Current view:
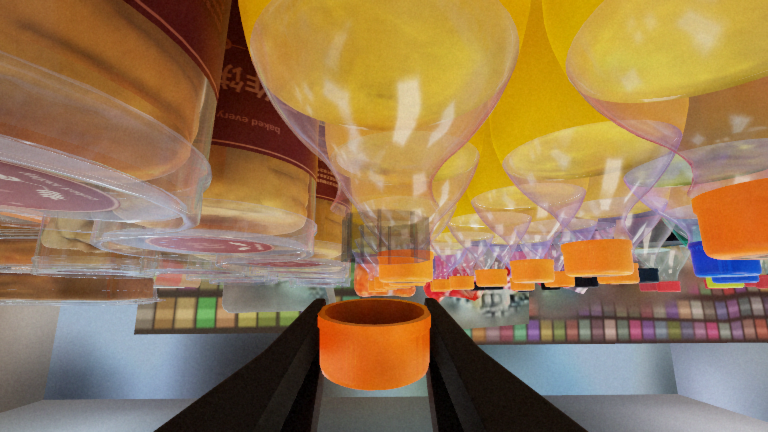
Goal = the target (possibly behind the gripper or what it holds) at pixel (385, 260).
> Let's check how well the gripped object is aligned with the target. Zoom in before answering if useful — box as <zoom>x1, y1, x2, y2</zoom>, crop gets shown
<zoom>250, 210, 430, 390</zoom>
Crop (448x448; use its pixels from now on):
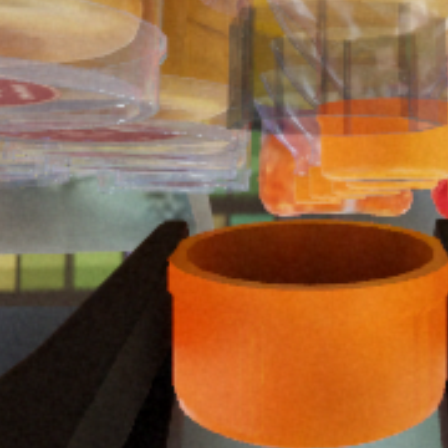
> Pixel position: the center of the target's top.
(336, 126)
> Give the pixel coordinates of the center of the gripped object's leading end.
(310, 249)
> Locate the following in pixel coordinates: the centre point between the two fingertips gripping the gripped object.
(312, 257)
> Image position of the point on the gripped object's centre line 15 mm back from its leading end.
(310, 383)
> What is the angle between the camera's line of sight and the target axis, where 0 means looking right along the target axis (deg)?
84°
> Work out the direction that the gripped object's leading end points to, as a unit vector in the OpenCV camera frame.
[0.00, -1.00, 0.01]
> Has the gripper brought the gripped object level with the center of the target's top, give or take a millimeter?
no
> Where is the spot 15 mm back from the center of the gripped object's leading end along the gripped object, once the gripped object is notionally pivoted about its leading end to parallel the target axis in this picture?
(310, 392)
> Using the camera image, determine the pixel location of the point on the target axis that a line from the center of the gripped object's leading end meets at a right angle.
(336, 249)
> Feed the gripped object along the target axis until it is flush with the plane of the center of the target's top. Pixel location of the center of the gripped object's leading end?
(311, 124)
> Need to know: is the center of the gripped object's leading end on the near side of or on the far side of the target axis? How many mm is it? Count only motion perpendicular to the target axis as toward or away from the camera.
Unclear from this view: somewhere between 10 mm to the near side and 3 mm to the far side. I'd look again from closer, or from another side.
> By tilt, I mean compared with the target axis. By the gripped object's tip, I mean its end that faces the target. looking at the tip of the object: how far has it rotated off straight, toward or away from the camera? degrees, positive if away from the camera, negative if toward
-12°
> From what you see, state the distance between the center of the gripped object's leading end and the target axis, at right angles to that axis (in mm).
4 mm
